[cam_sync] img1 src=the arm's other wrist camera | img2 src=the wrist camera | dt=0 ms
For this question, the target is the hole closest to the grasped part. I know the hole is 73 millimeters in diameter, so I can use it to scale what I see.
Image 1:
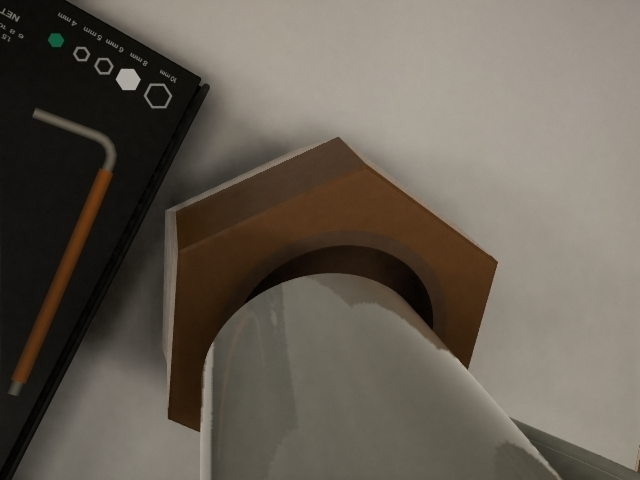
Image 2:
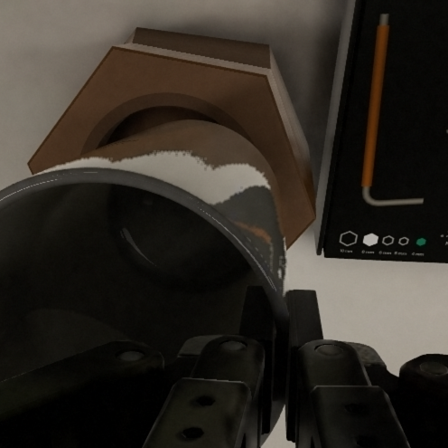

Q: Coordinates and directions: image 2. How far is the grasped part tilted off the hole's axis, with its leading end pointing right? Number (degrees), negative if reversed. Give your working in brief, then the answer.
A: Leading end at (193,208)
50 mm back along its center line: (170,247)
If it were straight, that would be at (170,248)
The difference has a component of 0.2 px left
At about 3.01 px/mm, that's 0.2 / 3.01 = 0.1 mm
Its back end leans asin(0.1 / 50) = 0° that way
=> 0
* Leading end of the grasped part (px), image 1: (318,375)
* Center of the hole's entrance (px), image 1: (335,340)
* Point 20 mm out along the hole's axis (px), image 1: (351,374)
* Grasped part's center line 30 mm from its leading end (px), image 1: (344,444)
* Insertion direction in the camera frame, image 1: [-0.23, -0.40, 0.89]
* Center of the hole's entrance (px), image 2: (171,191)
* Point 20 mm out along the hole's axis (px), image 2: (161,203)
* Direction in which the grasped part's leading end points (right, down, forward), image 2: [0.07, -0.33, 0.94]
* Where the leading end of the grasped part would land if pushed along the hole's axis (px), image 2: (203,192)
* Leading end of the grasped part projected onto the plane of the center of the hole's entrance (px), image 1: (300,327)
